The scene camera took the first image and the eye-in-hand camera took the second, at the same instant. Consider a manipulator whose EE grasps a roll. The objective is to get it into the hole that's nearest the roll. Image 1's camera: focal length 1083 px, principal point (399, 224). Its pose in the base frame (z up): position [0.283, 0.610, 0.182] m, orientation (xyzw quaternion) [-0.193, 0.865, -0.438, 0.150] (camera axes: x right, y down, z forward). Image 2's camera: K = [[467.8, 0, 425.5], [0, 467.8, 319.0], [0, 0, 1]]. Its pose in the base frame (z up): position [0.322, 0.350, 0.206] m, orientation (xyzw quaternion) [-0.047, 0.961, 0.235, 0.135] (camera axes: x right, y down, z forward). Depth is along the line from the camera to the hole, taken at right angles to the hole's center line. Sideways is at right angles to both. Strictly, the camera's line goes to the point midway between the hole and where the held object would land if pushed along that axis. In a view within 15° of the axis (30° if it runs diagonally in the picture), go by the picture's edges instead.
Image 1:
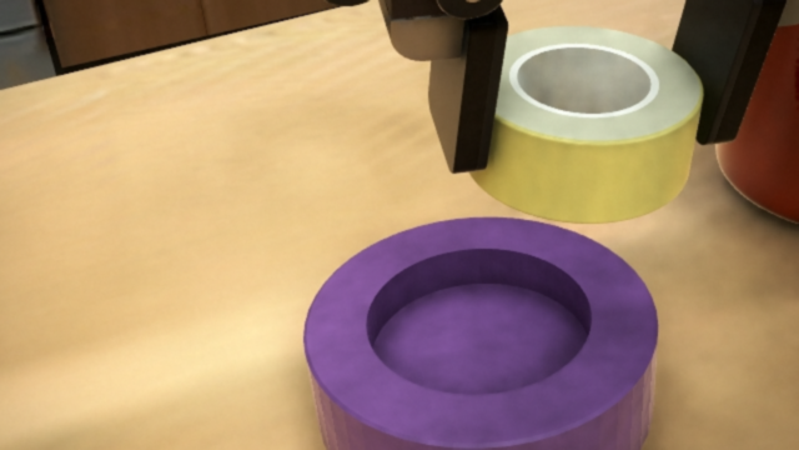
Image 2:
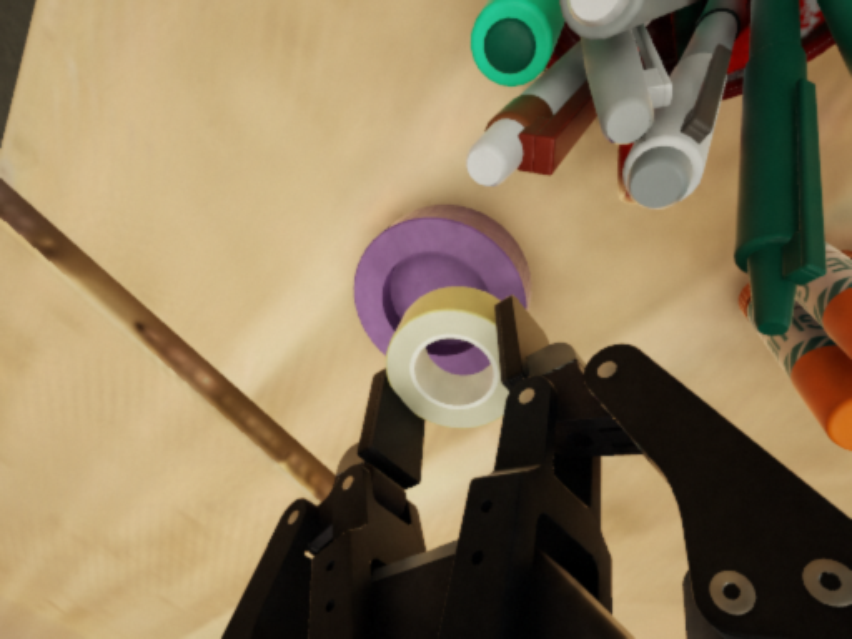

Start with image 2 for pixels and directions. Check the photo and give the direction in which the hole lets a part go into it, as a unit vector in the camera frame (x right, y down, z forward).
[0.28, -0.44, 0.85]

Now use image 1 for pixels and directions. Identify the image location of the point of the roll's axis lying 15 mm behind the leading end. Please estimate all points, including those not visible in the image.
(582, 93)

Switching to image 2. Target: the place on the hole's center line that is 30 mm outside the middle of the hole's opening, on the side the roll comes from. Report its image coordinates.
(415, 338)

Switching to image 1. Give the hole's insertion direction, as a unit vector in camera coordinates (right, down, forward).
[0.09, 0.82, 0.57]

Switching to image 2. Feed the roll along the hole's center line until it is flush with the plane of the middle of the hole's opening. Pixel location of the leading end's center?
(481, 297)

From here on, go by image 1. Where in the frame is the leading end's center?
(574, 157)

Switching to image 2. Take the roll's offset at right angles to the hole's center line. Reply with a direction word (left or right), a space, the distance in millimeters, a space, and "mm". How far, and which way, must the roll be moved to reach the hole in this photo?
left 15.9 mm

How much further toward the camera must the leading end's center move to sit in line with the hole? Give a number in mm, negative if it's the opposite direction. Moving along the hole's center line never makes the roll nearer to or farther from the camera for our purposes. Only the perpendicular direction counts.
-14.7

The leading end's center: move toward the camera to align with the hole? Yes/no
No

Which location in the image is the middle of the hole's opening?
(435, 306)

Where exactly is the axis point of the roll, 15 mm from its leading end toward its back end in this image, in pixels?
(454, 367)

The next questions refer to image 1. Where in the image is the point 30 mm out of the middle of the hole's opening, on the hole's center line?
(470, 206)

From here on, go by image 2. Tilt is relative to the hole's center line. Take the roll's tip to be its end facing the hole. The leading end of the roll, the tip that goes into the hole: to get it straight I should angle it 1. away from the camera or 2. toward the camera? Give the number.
2

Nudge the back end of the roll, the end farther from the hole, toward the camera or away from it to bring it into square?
Away from it

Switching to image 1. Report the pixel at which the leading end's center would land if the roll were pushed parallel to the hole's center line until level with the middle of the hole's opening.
(574, 317)

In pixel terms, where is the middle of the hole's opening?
(477, 315)

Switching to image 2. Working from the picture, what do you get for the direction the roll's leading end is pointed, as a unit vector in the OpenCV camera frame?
[0.19, -0.45, 0.87]

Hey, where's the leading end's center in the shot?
(460, 344)

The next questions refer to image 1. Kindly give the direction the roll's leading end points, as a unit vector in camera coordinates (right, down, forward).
[0.01, 0.80, 0.61]

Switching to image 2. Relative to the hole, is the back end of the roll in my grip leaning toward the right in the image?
Yes

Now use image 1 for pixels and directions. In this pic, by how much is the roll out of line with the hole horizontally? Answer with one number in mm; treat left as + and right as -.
-21.6 mm

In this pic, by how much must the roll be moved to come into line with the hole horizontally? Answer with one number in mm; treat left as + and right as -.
+21.6 mm
